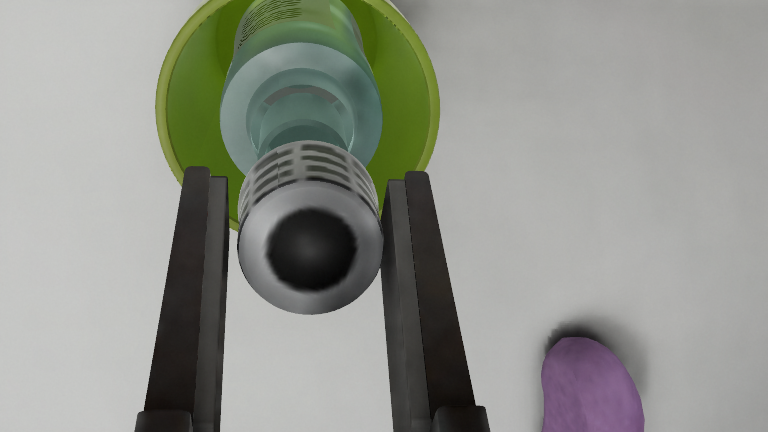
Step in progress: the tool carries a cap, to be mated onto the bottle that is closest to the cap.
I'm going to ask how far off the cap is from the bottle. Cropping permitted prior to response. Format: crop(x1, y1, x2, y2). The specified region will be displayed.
crop(150, 70, 380, 300)
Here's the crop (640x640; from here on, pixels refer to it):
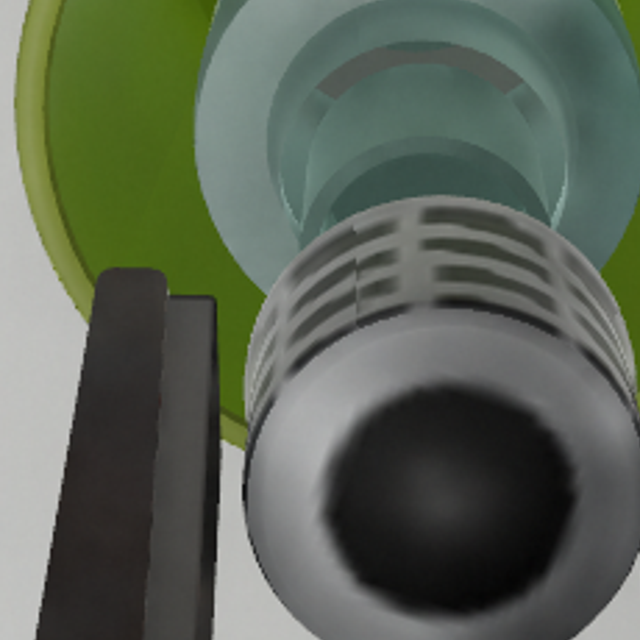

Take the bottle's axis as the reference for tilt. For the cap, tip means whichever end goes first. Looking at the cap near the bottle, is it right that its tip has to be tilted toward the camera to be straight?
Yes

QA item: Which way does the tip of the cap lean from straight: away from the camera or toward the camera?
The tip leans 4° away from the camera.

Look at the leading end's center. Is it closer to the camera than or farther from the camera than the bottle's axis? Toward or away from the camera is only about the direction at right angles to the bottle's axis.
Farther

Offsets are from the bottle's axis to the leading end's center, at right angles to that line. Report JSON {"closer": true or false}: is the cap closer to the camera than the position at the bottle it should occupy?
{"closer": false}

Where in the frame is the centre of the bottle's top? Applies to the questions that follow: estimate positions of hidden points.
(427, 259)

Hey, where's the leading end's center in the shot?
(441, 383)

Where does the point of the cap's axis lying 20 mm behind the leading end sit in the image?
(448, 484)

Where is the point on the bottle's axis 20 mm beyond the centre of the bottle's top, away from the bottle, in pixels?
(433, 355)

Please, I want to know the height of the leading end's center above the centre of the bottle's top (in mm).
21 mm
